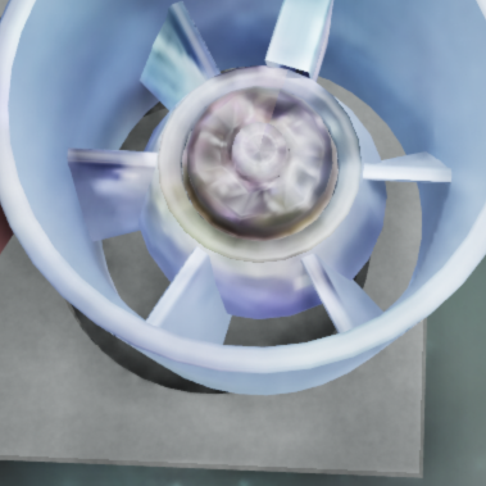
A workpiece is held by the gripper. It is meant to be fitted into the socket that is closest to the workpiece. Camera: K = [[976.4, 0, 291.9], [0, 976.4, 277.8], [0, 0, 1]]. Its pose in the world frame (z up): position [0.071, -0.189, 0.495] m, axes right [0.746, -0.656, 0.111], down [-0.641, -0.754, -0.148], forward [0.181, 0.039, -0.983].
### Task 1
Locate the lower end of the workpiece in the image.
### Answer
(261, 218)

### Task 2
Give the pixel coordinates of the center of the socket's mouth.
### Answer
(214, 232)

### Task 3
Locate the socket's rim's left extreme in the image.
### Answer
(50, 229)

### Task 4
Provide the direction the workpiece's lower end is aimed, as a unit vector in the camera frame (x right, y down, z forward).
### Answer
[-0.02, 0.17, 0.99]

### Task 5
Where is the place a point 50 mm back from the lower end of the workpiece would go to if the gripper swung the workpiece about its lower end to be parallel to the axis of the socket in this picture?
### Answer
(299, 123)

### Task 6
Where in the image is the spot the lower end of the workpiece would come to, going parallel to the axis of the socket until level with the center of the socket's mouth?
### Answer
(249, 251)

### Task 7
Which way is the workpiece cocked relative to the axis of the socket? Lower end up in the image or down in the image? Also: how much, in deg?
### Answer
Down, 1 deg

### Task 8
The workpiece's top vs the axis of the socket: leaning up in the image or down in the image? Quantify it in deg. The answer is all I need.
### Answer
Up, 1 deg

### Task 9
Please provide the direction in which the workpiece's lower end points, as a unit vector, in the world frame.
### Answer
[0.05, -0.07, -1.00]

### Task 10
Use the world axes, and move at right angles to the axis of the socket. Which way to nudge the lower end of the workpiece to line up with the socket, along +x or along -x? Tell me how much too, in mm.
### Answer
-x, 3 mm

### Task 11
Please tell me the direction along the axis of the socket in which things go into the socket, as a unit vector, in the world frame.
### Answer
[0.00, 0.00, -1.00]

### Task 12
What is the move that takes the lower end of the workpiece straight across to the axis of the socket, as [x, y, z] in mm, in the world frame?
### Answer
[-2.8, 7.0, 0.0]

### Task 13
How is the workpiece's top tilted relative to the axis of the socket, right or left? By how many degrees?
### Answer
Left, 5 deg

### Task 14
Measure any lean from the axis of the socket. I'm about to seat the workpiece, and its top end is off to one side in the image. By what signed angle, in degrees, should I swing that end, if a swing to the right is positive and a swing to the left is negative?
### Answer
5°

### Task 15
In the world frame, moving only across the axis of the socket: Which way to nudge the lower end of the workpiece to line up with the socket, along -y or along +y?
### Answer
+y

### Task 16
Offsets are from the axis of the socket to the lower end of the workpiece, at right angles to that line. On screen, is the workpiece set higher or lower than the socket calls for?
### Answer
lower

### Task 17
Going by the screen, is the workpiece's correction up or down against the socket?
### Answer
The correction is up on the screen.

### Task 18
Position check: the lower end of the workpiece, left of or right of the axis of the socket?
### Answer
Right

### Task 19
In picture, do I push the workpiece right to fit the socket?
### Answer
No
